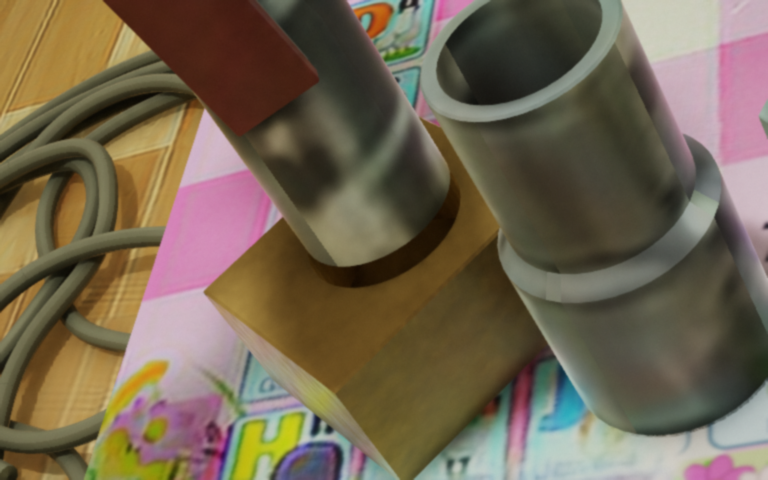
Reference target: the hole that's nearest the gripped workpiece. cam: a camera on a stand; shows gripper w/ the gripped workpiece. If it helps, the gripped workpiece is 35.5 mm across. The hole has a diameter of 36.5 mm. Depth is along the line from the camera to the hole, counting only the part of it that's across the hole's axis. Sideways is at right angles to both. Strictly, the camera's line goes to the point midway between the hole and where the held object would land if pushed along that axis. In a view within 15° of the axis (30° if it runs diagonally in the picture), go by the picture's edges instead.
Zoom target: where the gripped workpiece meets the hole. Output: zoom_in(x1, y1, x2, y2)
zoom_in(230, 50, 540, 360)
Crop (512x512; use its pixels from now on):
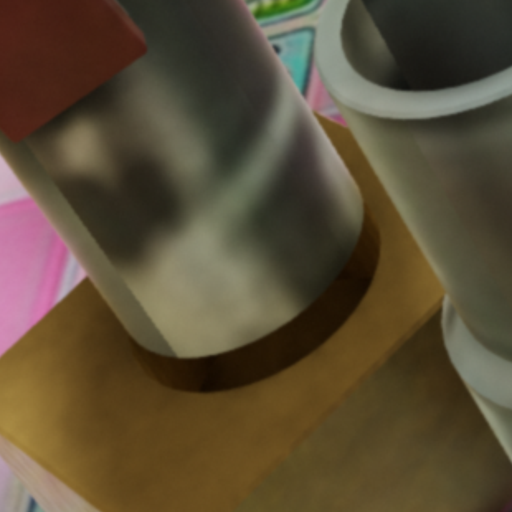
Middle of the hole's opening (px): (252, 284)
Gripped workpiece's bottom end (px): (240, 255)
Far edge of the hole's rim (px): (207, 215)
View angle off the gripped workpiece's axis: 55 degrees
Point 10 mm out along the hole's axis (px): (218, 233)
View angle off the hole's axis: 52 degrees
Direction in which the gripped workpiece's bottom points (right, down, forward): [0.45, 0.67, 0.59]
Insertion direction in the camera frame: [0.43, 0.65, 0.62]

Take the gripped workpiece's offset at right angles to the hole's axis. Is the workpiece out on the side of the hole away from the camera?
Yes

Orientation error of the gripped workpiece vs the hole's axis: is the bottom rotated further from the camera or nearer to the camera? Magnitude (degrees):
2 degrees nearer

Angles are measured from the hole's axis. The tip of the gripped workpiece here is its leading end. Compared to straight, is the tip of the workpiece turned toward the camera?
Yes
